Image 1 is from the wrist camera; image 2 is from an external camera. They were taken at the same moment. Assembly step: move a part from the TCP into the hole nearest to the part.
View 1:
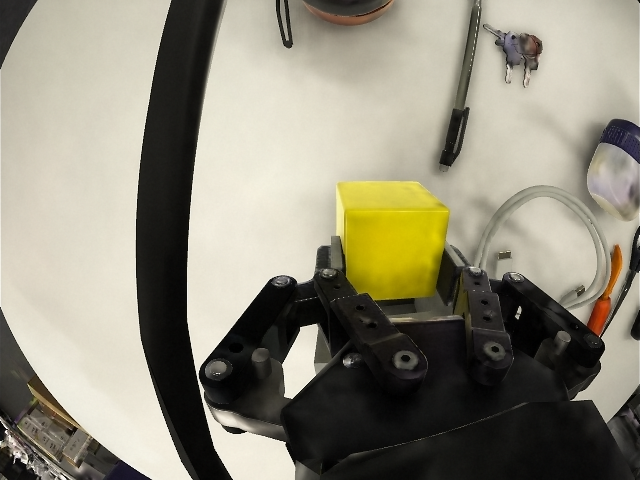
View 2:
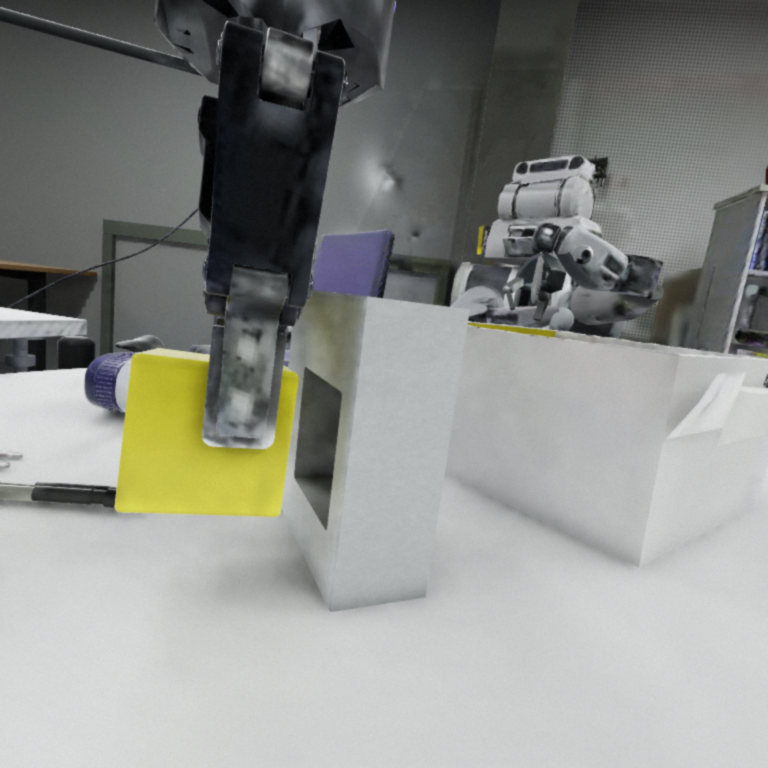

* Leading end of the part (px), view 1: (381, 275)
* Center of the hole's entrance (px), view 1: (382, 291)
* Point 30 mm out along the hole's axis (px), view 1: (380, 246)
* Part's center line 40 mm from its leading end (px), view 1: (387, 210)
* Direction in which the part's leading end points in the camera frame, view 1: [0.02, 0.90, 0.44]
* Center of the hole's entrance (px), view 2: (314, 441)
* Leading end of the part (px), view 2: (282, 432)
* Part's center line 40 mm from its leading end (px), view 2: (167, 422)
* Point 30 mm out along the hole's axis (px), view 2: (234, 441)
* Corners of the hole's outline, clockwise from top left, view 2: (304, 366), (342, 392), (326, 532), (293, 477)
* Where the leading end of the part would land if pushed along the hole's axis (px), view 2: (315, 432)
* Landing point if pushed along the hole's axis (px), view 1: (382, 294)
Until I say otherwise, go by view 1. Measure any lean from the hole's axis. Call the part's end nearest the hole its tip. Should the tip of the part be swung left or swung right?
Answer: It should be swung right.
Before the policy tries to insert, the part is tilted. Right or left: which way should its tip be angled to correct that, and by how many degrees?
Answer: Right, 7 degrees
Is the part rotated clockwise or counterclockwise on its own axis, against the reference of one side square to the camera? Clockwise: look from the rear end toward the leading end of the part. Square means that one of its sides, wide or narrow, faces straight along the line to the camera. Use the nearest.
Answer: Counterclockwise
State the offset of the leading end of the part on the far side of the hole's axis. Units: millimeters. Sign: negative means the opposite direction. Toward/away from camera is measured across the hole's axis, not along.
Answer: -3.5
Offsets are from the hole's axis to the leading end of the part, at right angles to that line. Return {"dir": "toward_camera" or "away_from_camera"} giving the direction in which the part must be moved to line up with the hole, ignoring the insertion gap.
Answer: {"dir": "away_from_camera"}
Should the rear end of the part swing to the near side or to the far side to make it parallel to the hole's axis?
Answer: Far side
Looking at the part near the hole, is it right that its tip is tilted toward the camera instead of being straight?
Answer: No
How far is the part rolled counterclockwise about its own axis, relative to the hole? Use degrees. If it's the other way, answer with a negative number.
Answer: 6
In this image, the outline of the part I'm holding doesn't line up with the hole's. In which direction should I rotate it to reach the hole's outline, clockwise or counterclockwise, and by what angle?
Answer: Clockwise, 6°.
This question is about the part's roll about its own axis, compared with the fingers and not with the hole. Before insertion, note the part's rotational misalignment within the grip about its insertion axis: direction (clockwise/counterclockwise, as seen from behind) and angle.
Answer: Counterclockwise, 3°
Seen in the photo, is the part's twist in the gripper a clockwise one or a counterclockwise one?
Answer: It's a counterclockwise twist.
